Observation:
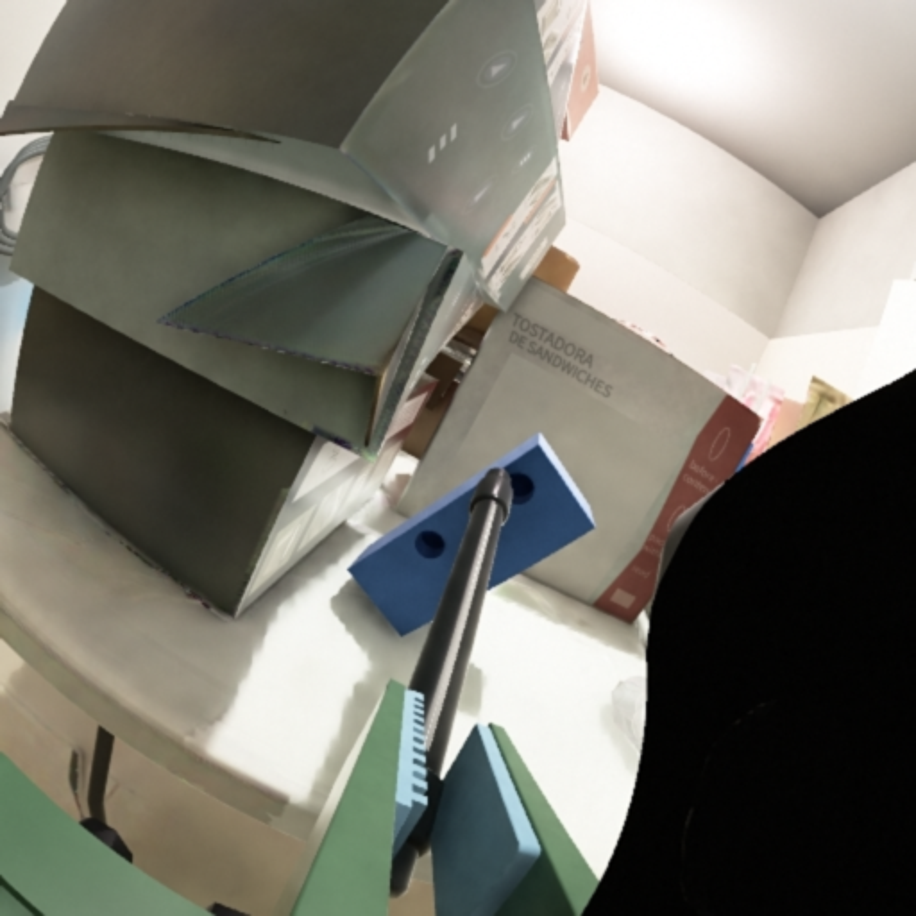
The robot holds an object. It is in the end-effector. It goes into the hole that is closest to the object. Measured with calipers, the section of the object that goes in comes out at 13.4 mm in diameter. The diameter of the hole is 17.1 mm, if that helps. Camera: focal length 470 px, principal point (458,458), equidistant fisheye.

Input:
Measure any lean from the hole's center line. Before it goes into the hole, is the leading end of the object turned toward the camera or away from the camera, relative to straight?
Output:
toward
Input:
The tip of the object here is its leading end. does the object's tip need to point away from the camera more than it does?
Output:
yes
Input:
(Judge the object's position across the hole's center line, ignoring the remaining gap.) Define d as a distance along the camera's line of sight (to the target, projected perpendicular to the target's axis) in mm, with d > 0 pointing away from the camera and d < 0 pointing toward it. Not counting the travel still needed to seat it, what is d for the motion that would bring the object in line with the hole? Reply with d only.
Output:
2.7
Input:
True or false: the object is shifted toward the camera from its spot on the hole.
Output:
True
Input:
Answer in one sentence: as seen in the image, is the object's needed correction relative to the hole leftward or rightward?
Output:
Its needed correction is rightward.
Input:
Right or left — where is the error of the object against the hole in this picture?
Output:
Left
